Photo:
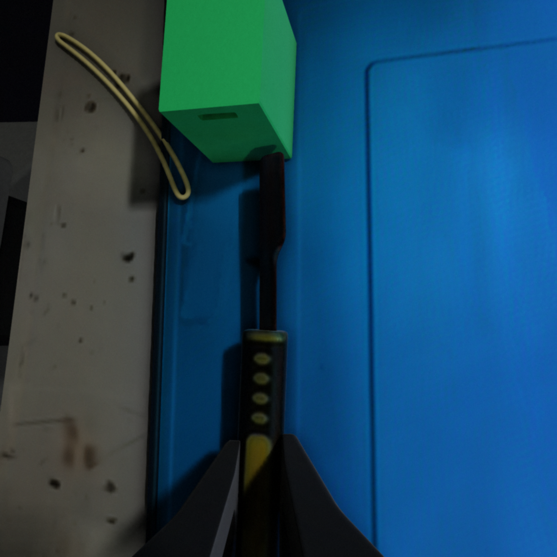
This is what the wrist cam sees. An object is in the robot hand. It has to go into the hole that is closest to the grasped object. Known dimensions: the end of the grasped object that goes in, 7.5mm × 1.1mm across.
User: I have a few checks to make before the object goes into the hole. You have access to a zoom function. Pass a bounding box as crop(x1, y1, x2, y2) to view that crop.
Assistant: crop(130, 40, 380, 290)
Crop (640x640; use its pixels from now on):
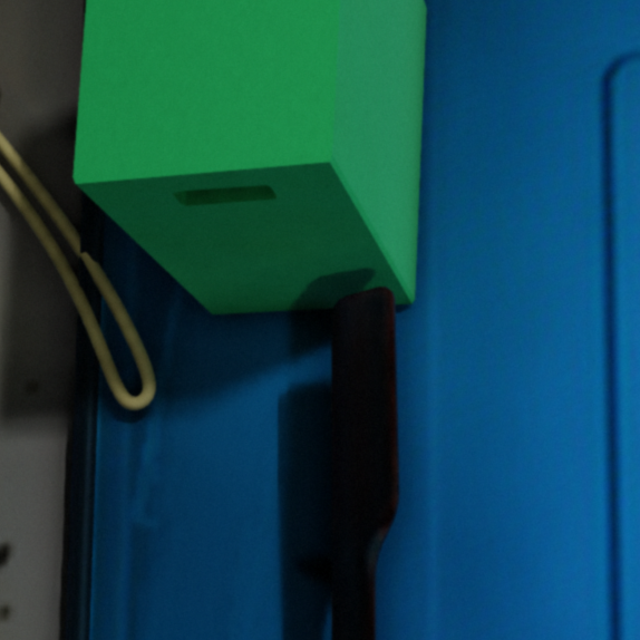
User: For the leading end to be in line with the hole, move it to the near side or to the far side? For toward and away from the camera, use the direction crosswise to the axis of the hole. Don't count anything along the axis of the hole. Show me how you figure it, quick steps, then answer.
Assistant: Leading end at [365, 288], hole at [224, 195]
Gap along the axis ≈ 3.5 mm
Pushed straight in, it lands at [367, 254]
Its miss has a component of 47.1 px to the far side
Scale that way ≈ 4.69 px/mm
Offset = 47.1 / 4.69 = 10.0 mm
Final answer: Near side
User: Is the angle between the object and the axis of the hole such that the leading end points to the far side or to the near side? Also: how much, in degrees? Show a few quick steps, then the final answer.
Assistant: Leading end at [365, 288]
20 mm back along its center line: [357, 491]
If it were straight, that would be at [356, 489]
The difference has a component of 2.3 px to the far side
At about 2.32 px/mm, that's 2.3 / 2.32 = 1.0 mm
Its rear end leans asin(1.0 / 20) = 3° that way, so its leading end points to the near side
Final answer: 3 deg to the near side
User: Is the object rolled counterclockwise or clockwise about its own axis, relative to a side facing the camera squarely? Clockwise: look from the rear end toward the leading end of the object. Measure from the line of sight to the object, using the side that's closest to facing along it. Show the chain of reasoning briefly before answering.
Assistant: Across its leading end, its midline runs from [336, 290] to [395, 286]
Square to the camera, that would run from [334, 287] to [396, 290]
So it's rolled about 19° counterclockwise
Final answer: Counterclockwise
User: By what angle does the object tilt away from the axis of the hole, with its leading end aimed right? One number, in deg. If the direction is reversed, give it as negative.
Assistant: -1
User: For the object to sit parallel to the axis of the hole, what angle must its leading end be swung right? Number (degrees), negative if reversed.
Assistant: 1
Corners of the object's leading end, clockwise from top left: [334, 289], [393, 284], [396, 288], [338, 292]
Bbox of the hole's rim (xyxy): [173, 185, 276, 205]
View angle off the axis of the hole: 64 deg
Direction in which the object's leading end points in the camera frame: [0.04, -1.00, 0.06]
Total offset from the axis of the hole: 16.8 mm
